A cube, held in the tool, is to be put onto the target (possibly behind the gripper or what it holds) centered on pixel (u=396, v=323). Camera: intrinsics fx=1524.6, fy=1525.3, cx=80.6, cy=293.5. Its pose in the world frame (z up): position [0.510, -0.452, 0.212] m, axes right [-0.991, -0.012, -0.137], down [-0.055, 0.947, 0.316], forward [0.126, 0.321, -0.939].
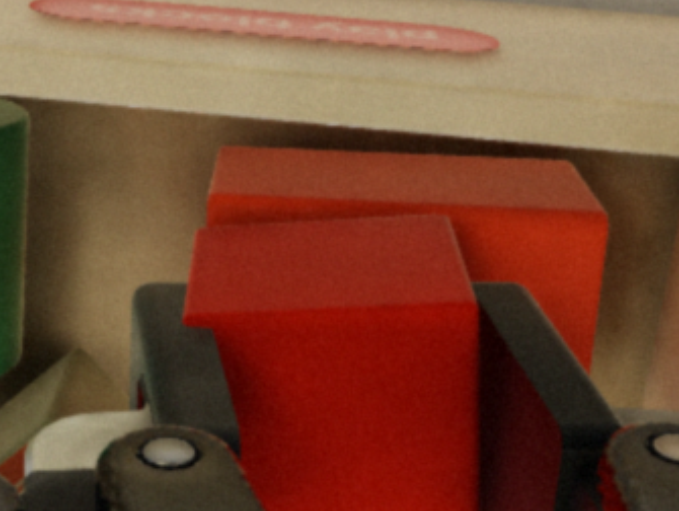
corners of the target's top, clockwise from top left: (205, 197), (612, 216), (583, 447), (196, 421)
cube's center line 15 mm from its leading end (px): (329, 383)
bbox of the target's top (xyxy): [196, 197, 612, 447]
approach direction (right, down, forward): [0.14, -0.32, 0.94]
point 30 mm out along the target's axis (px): (412, 420)
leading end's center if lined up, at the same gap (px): (396, 328)
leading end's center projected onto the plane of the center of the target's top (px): (324, 327)
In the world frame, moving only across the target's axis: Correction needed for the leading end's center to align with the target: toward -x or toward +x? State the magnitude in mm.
8.5 mm -x
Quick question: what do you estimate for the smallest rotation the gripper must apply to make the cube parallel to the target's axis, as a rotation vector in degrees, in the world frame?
[3, 1, 0]
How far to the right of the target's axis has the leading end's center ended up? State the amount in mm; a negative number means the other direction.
-8.6
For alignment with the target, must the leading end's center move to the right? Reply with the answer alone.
yes
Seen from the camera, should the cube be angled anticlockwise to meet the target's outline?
No
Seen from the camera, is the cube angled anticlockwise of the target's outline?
Yes
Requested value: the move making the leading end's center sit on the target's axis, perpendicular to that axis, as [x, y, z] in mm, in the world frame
[-8.5, -1.0, 0.0]
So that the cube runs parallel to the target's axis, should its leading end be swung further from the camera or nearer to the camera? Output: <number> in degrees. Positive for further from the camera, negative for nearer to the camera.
3
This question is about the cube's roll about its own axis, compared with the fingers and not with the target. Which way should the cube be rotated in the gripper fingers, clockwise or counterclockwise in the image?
Clockwise
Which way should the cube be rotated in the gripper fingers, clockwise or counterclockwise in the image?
Clockwise
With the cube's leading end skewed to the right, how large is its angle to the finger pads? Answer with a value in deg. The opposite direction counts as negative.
8
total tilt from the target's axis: 3 degrees
